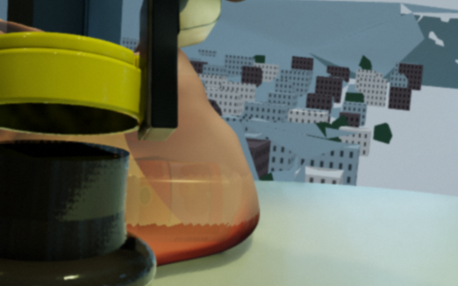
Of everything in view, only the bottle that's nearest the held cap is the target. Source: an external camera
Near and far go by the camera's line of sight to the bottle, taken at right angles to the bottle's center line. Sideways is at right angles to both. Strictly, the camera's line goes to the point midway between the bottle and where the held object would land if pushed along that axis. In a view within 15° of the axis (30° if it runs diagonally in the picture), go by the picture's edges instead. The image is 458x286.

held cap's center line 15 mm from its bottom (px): [64, 61]
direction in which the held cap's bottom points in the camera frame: [0.03, 0.98, -0.20]
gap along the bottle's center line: 0.007 m
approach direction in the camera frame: [-0.10, 0.99, 0.09]
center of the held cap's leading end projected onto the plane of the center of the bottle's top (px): [58, 148]
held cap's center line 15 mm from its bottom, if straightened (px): [64, 59]

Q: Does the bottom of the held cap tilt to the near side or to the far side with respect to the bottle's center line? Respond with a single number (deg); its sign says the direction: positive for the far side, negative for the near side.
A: -18

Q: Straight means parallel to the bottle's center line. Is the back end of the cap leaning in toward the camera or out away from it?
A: away
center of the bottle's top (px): [58, 148]
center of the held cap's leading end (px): [60, 120]
